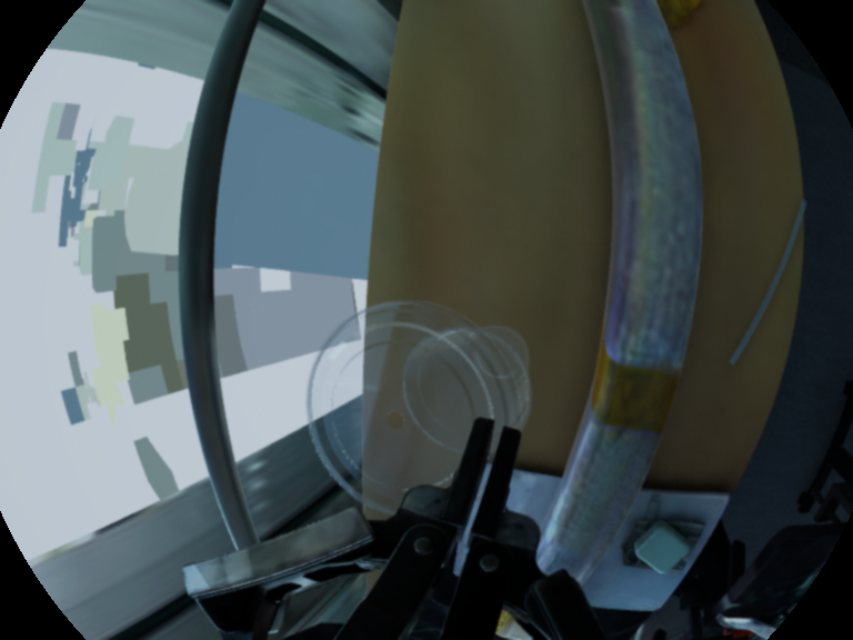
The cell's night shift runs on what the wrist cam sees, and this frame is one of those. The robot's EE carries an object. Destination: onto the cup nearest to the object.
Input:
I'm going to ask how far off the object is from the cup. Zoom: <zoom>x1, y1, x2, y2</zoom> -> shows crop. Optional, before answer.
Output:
<zoom>180, 220, 600, 640</zoom>
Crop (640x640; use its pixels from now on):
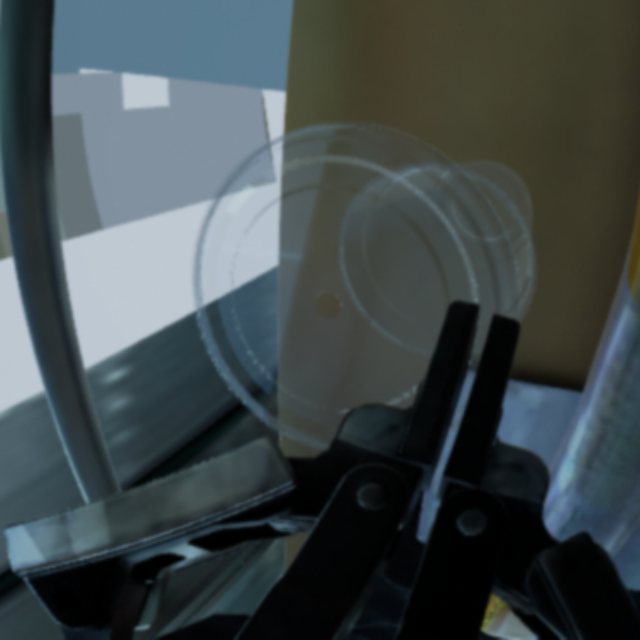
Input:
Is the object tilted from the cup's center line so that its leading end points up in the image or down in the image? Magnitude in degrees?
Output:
down, 12 degrees
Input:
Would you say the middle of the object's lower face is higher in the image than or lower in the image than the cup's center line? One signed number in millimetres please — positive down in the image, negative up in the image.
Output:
-21.7
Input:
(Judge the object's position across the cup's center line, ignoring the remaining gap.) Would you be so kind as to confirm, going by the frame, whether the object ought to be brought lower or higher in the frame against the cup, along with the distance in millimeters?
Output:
Lower, 21.7 mm
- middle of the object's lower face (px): [339, 298]
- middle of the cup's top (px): [431, 266]
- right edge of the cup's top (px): [537, 281]
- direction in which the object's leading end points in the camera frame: [0.32, 0.05, 0.95]
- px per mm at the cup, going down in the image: 2.1
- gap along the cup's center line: 81.3 mm
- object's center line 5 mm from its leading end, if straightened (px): [330, 306]
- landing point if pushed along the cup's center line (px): [436, 219]
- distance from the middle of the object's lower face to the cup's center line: 21.8 mm
